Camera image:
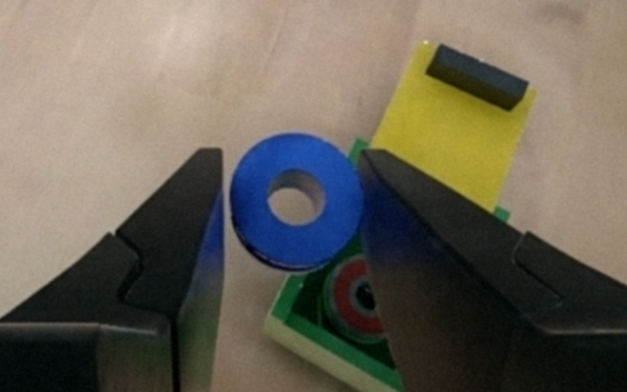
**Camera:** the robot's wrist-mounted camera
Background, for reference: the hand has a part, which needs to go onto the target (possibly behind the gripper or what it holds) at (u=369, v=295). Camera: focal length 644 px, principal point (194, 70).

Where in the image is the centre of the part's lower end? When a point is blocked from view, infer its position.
(289, 213)

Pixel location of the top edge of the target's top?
(364, 252)

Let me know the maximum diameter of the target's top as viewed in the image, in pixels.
93 px

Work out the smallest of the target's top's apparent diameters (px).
81 px

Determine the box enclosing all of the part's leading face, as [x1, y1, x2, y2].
[230, 155, 349, 274]

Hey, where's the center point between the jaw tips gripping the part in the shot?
(288, 174)

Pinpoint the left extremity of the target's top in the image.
(326, 295)

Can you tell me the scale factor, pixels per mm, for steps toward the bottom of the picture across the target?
4.7

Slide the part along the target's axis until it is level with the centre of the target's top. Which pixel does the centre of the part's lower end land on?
(270, 263)

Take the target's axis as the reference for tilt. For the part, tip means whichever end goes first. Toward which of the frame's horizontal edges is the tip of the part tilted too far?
Toward the top edge

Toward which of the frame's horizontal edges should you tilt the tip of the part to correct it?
Toward the bottom edge

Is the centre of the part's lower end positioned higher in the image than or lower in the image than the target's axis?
Higher

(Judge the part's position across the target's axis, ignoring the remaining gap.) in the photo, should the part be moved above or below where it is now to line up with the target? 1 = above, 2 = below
2

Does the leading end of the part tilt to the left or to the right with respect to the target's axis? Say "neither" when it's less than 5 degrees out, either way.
neither
